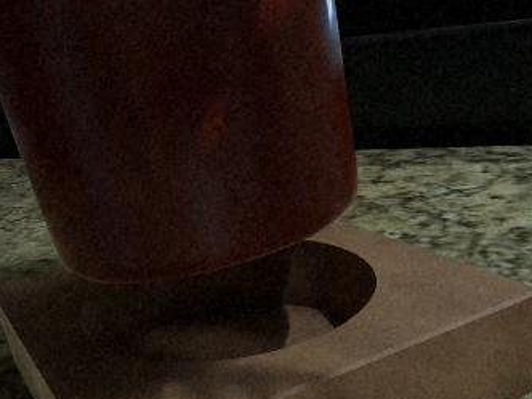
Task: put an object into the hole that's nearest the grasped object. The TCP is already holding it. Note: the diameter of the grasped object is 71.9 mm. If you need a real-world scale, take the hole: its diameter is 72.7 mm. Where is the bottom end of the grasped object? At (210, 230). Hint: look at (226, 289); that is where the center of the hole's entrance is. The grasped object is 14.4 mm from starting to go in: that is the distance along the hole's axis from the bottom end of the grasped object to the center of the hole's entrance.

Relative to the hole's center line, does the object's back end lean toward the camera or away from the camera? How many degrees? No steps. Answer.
away, 3 degrees

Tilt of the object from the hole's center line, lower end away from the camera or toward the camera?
toward

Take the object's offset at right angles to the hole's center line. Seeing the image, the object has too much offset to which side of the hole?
The left

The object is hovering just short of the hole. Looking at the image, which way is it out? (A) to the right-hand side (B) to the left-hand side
B

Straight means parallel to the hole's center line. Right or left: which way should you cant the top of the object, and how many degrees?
Right, 5 degrees

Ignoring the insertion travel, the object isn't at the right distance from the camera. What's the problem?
It's too far from the camera.
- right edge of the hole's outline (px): (371, 267)
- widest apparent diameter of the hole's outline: 298 px
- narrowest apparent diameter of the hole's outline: 117 px
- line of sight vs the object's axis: 76 degrees
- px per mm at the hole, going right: 4.0
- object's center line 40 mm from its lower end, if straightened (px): (182, 44)
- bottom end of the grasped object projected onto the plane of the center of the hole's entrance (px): (218, 285)
